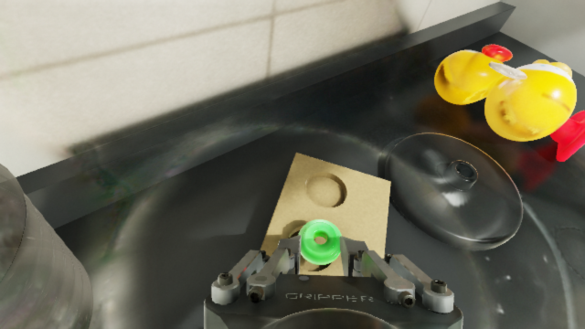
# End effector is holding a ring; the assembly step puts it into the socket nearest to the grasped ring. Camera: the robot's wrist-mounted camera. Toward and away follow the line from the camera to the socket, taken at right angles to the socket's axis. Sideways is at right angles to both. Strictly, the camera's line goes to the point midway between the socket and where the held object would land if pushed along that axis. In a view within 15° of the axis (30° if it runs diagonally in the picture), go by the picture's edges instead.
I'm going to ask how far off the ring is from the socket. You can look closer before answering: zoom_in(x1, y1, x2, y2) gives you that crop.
zoom_in(260, 200, 380, 320)
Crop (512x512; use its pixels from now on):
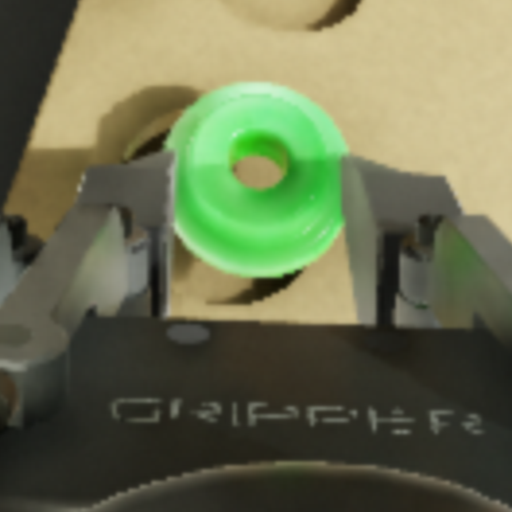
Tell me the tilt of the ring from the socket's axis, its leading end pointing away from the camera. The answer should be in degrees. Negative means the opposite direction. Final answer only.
11.1
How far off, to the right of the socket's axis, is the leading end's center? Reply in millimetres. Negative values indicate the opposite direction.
4.5
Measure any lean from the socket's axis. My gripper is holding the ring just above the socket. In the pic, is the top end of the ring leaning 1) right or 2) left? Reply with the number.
2
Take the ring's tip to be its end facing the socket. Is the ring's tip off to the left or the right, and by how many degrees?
The right, 6.3°
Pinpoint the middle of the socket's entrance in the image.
(219, 200)
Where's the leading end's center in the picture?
(255, 182)
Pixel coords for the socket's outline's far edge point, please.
(258, 117)
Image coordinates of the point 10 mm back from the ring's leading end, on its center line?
(257, 163)
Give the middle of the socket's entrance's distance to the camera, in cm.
25.6 cm
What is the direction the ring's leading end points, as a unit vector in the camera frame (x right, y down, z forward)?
[0.04, 0.53, 0.85]
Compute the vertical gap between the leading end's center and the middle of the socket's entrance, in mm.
13.1
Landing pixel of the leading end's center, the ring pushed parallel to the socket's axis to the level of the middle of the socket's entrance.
(240, 214)
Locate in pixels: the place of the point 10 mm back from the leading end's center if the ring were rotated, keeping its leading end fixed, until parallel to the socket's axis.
(267, 156)
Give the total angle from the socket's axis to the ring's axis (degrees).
12.7
